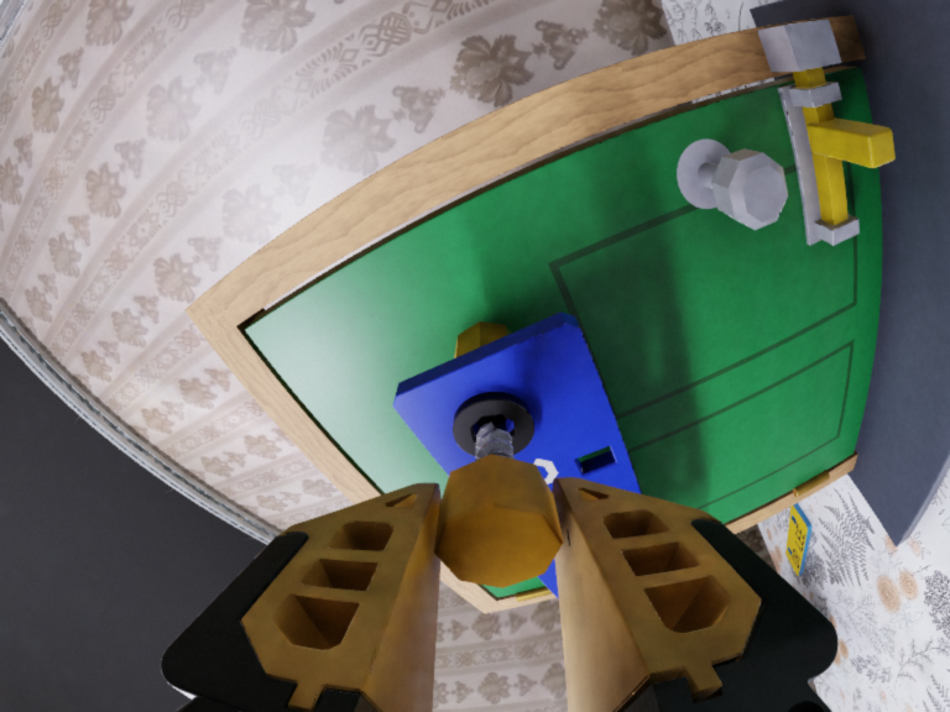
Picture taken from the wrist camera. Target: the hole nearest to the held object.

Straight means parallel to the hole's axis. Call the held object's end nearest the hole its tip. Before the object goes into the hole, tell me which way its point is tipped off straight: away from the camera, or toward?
Away
